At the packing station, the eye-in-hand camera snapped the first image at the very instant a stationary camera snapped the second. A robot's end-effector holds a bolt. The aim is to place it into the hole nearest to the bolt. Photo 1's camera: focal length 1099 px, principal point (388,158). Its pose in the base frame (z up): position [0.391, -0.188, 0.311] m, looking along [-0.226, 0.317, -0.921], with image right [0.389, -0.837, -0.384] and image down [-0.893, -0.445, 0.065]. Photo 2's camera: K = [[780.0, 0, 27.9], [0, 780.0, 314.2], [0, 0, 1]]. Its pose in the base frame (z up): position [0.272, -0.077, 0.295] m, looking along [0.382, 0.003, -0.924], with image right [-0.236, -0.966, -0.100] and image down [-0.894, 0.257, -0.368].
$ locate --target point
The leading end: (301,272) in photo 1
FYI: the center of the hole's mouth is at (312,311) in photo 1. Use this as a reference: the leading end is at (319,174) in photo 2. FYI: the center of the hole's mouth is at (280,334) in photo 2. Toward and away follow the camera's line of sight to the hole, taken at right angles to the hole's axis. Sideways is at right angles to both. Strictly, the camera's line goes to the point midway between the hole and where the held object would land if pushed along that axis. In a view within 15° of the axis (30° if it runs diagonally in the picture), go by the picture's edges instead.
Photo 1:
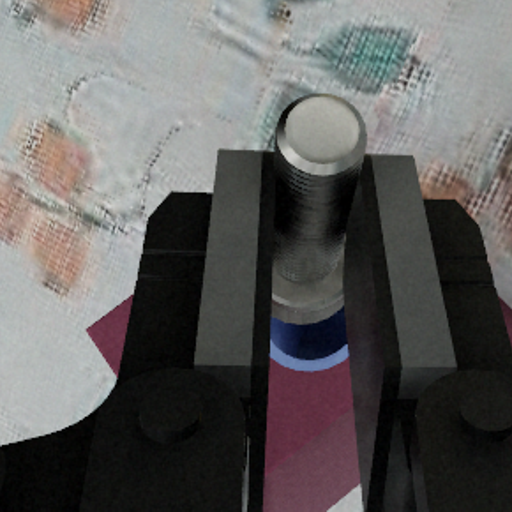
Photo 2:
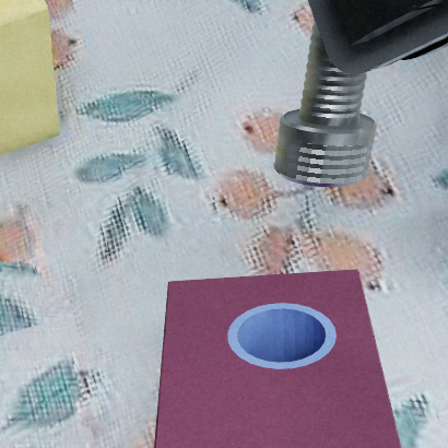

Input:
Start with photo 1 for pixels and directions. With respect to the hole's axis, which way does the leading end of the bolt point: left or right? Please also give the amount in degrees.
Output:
left, 11°
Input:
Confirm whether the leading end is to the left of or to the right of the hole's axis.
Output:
right
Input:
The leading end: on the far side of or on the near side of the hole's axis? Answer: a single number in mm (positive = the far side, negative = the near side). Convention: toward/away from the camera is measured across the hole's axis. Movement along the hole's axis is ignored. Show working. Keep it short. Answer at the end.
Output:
Photo 1: leading end at (301,272), hole at (312,311)
Photo 2: leading end at (319,174), hole at (280,334)
Let g be the gap along the axis, d the offset away from photo 1's camera, and s the offset to the right in photo 1
s ≈ 1.7 mm
In photo 1 it looks 5.6 mm out along the axis: 0.34 g + 0.94 d - 0.01 s = 5.6
In photo 2 it looks 28.6 mm out along the axis: 0.77 g + 0.05 d + 0.63 s = 28.6
Solving: g = 36.2 mm, d = -7.1 mm
=> -7.1
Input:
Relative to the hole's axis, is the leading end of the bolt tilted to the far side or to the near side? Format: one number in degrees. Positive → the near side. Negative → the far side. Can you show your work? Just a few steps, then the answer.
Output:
Leading end at (301,272)
30 mm back along its center line: (312,197)
If it were straight, that would be at (253,192)
The difference has a component of 31.7 px to the near side
At about 7.43 px/mm, that's 31.7 / 7.43 = 4.3 mm
Its rear end leans asin(4.3 / 30) = 8° that way, so its leading end points to the far side
=> -8
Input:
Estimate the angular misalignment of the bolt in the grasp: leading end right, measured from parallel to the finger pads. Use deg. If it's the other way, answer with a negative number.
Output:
0
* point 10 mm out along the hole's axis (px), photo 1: (301,294)
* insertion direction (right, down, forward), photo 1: [0.12, 0.42, 0.90]
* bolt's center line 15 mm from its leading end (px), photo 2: (333,89)
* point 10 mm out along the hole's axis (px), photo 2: (279,295)
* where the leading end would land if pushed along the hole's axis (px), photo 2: (318,330)
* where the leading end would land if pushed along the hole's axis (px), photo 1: (340,339)
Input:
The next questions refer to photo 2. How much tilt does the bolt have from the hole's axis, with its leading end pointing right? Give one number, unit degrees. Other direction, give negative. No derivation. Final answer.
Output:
-9
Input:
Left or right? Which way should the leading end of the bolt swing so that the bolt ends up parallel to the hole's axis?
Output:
right
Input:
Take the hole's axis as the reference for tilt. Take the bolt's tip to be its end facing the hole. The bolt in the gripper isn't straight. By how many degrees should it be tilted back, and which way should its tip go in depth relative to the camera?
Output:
11°, tip away from the camera
